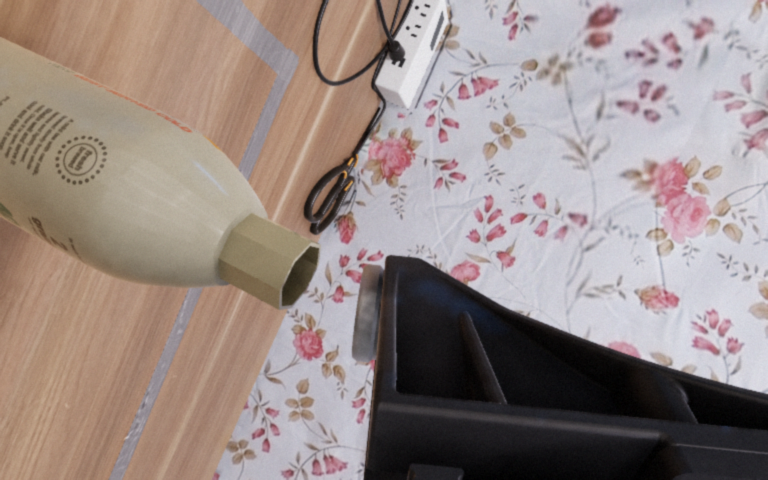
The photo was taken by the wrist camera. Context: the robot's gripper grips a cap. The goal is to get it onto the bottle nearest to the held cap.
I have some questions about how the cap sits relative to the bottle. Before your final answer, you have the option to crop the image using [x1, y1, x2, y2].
[210, 210, 420, 420]
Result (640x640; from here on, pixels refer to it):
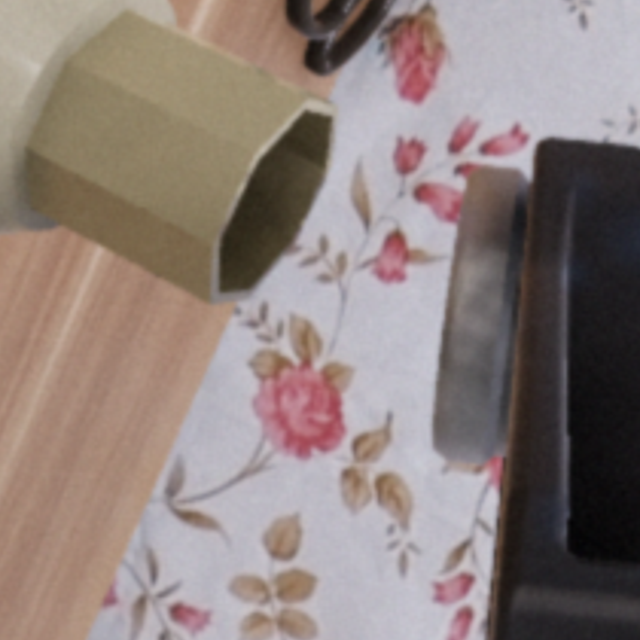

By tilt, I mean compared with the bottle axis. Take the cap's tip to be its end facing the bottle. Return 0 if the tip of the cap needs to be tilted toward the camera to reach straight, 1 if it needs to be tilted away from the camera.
1

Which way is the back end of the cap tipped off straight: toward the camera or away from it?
The back end is tipped away from the camera.

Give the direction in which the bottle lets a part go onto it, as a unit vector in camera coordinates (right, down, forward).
[-0.88, -0.42, 0.21]

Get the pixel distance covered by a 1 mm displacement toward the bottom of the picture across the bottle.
8.6

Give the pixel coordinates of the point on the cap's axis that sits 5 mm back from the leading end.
x=495, y=314

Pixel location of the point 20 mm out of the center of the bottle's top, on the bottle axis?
x=424, y=278

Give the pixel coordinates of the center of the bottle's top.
x=276, y=202

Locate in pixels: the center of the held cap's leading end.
x=452, y=308

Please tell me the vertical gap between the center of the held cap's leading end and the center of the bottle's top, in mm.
24

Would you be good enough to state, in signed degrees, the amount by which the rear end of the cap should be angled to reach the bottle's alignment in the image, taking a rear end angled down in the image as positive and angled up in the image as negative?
+20°

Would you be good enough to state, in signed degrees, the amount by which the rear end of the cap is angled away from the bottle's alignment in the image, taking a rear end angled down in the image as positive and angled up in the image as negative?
-20°

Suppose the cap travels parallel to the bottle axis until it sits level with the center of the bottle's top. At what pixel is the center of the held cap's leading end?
x=270, y=215
